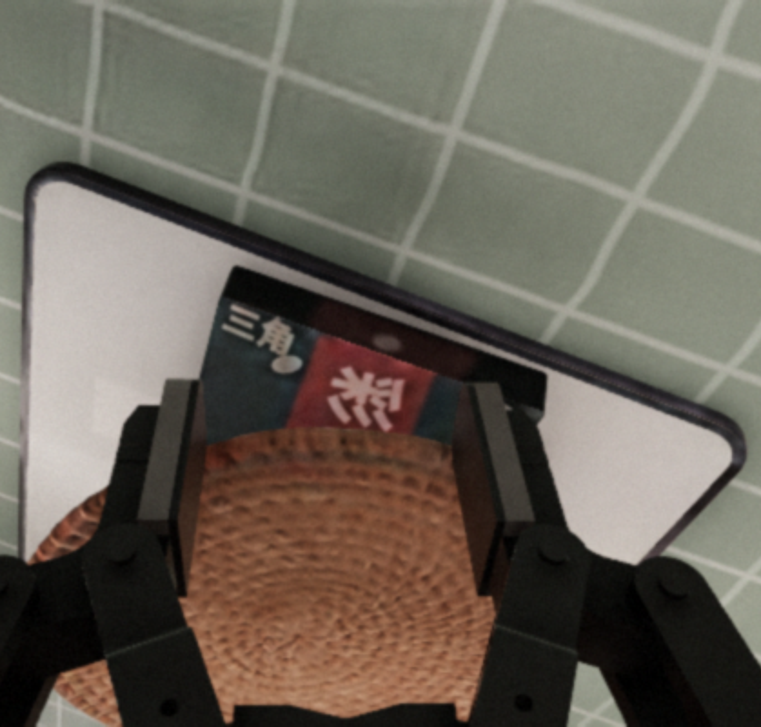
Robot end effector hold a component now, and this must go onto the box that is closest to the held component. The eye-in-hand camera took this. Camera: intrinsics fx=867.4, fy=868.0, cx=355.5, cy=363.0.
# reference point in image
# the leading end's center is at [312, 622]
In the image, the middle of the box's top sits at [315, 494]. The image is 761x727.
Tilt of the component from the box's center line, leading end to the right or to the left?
left

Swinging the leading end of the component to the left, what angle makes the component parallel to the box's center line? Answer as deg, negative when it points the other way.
-17

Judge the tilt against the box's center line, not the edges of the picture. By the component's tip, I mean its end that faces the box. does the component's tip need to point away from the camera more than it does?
no

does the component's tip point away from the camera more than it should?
yes

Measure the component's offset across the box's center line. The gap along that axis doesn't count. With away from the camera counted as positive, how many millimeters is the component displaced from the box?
-14 mm

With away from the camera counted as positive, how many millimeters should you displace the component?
14 mm
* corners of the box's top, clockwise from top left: [223, 280], [546, 416], [379, 645], [149, 551]
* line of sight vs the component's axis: 58°
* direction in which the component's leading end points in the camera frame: [-0.06, -0.66, 0.75]
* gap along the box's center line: 52 mm
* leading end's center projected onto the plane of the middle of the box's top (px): [358, 480]
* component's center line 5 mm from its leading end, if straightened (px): [306, 638]
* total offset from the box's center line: 18 mm
